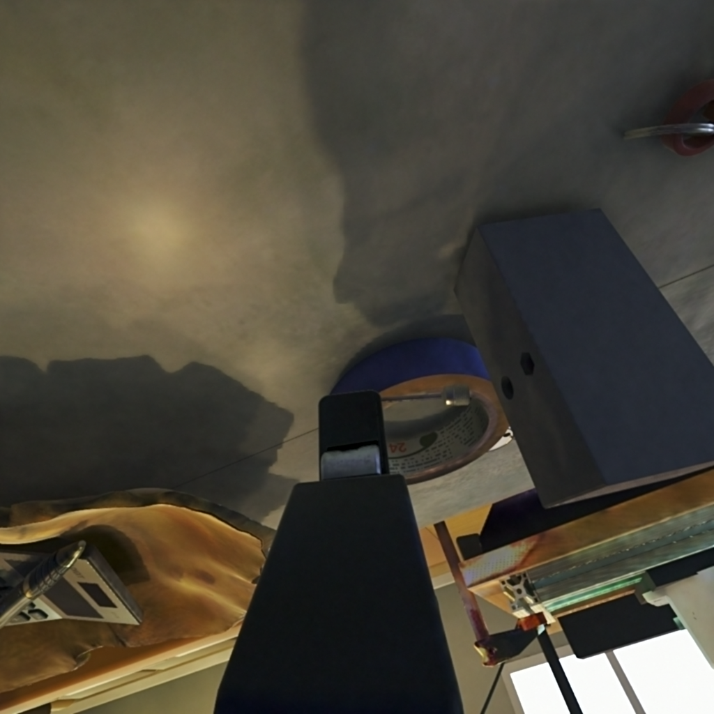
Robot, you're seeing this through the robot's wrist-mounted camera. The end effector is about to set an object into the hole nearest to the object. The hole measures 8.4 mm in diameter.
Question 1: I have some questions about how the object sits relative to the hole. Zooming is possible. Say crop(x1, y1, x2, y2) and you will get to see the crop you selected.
crop(400, 320, 570, 490)
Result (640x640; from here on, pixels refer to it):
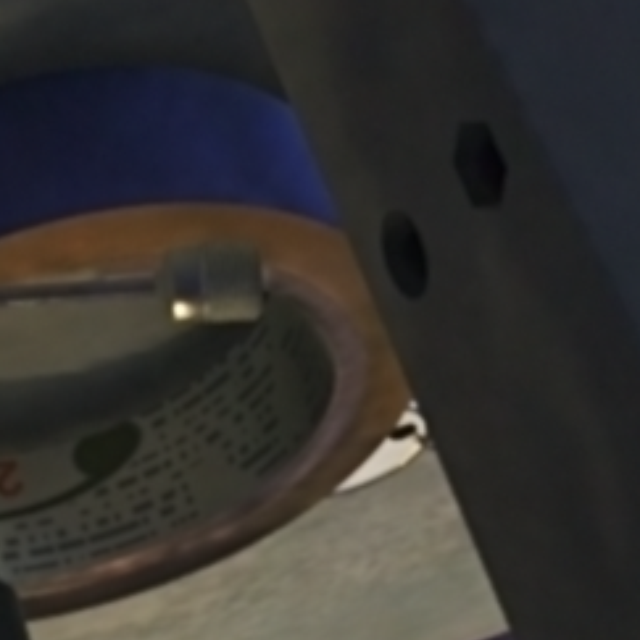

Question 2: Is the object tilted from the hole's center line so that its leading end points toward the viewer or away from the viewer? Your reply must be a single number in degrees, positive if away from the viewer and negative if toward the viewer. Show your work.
If it were straight, the object would be seen about 69° from end-on
It's seen about 80° from end-on
Its rear end leans 80 - 69 = 11° away from the viewer, so its leading end points toward the viewer
Answer: -11

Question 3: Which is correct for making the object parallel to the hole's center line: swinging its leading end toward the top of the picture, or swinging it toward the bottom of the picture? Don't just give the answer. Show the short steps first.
Leading end at x=256, y=279
20 mm back along its center line: x=40, y=293
If it were straight, that would be at x=50, y=319
The difference has a component of 28.1 px toward the top of the picture
At about 10.8 px/mm, that's 28.1 / 10.8 = 2.6 mm
Its rear end leans asin(2.6 / 20) = 7° that way, so its leading end points toward the bottom of the picture
Answer: up

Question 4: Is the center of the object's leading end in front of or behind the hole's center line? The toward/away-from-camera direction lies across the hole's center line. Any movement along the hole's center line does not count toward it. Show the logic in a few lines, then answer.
Leading end at x=256, y=279, hole at x=404, y=254
Gap along the axis ≈ 12.1 mm
Pushed straight in, it lands at x=377, y=255
Its miss has a component of 26.3 px away from the viewer
Scale that way ≈ 4.97 px/mm
Offset = 26.3 / 4.97 = 5.3 mm
Answer: behind
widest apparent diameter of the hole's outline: 93 px
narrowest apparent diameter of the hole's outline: 43 px
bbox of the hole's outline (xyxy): [380, 209, 429, 300]
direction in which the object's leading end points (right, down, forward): [0.99, -0.08, -0.09]
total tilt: 14°
